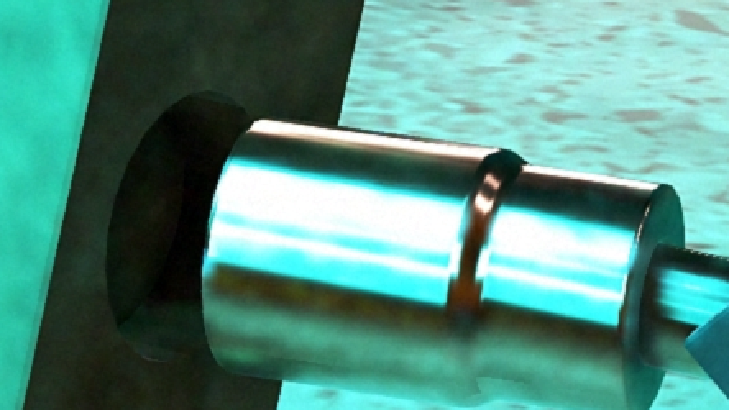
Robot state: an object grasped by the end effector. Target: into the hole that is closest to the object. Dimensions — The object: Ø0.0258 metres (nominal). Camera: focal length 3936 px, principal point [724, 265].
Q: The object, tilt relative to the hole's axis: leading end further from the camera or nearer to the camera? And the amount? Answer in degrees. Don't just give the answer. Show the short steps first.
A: If it were straight, the object would be seen about 58° from end-on
It's seen about 71° from end-on
Its tail end leans 71 - 58 = 13° further from the camera, so its leading end points nearer to the camera
=> 13 degrees nearer
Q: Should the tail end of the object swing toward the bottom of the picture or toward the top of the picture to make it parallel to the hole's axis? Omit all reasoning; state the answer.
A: Down
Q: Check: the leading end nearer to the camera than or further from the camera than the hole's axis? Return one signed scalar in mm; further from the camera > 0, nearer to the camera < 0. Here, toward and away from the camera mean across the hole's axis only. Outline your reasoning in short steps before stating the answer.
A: Leading end at [247, 244], hole at [188, 227]
Gap along the axis ≈ 10.8 mm
Pushed straight in, it lands at [157, 222]
Its miss has a component of 30.9 px nearer to the camera
Scale that way ≈ 5.41 px/mm
Offset = 30.9 / 5.41 = 5.7 mm
=> -5.7
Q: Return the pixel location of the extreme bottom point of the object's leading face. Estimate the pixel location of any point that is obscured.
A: [227, 373]
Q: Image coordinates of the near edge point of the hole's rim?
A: [112, 209]
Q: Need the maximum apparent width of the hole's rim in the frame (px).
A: 277
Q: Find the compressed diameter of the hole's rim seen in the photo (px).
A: 151
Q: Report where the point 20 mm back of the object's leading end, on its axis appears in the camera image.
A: [438, 271]
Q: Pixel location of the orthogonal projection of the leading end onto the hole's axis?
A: [277, 248]
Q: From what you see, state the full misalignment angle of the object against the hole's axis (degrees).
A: 14
